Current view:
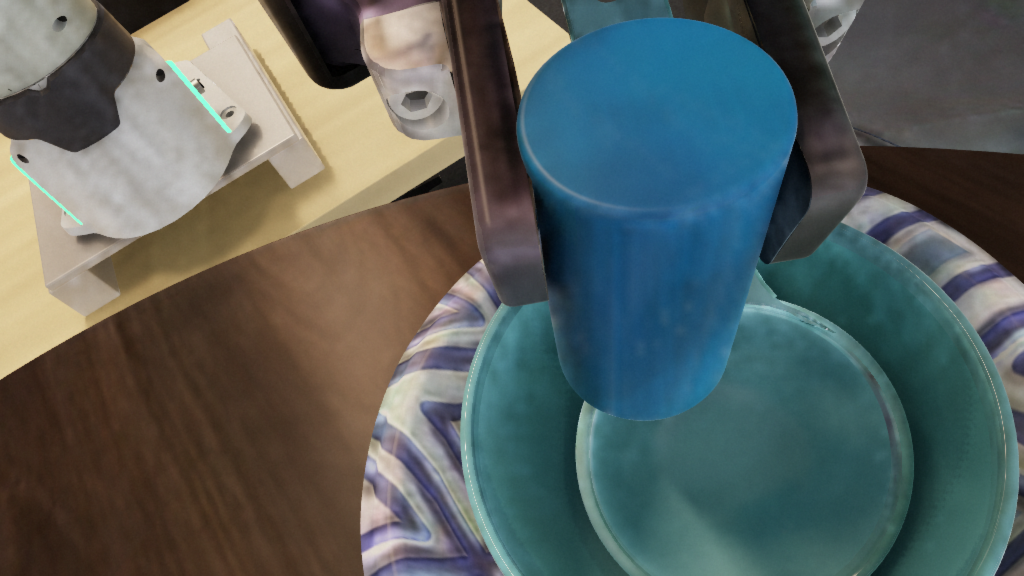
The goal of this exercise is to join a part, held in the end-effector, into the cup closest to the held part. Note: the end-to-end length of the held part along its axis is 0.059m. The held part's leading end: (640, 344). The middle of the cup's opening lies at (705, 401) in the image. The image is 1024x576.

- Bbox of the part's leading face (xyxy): [558, 273, 727, 422]
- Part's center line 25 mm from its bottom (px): (643, 272)
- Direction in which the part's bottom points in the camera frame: [0.14, 0.51, 0.85]
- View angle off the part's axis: 26 degrees
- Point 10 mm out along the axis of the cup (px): (703, 377)
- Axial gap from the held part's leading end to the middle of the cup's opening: 2.3 mm
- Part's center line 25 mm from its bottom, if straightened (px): (624, 268)
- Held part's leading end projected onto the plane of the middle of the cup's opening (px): (642, 349)

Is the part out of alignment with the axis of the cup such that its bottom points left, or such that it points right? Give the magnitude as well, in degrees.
7 degrees left

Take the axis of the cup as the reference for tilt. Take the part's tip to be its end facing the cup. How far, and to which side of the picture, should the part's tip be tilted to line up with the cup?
7° to the right

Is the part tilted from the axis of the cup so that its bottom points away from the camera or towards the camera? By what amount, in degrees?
3 degrees away

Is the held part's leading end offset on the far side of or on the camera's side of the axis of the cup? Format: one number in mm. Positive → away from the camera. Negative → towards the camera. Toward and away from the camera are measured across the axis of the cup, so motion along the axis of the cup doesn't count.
11.6

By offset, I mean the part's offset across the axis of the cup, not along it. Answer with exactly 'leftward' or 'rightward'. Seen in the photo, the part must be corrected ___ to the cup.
rightward

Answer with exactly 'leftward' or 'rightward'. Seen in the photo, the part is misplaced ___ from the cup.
leftward
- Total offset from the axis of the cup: 15.1 mm
